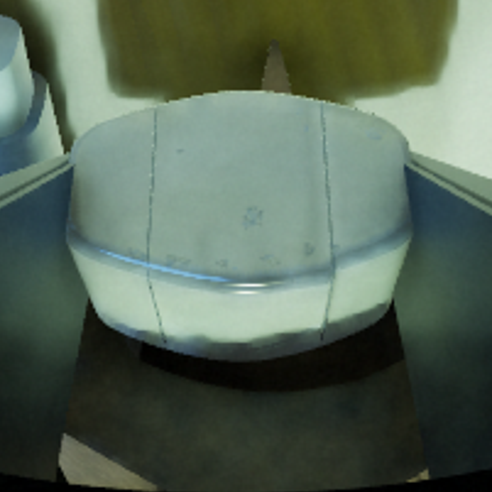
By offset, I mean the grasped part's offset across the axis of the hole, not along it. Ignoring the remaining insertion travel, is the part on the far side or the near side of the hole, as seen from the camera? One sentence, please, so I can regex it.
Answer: It is on the far side.

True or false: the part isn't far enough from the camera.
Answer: False

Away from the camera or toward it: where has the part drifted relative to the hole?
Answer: Away from it

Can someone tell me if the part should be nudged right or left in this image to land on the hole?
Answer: It should be nudged right.

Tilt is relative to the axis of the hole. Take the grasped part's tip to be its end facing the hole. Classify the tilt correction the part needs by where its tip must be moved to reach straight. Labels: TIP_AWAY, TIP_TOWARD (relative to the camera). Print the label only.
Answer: TIP_TOWARD

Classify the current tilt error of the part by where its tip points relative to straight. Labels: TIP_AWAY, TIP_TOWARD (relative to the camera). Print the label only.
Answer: TIP_AWAY

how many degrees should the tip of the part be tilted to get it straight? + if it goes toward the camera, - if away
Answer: +13°
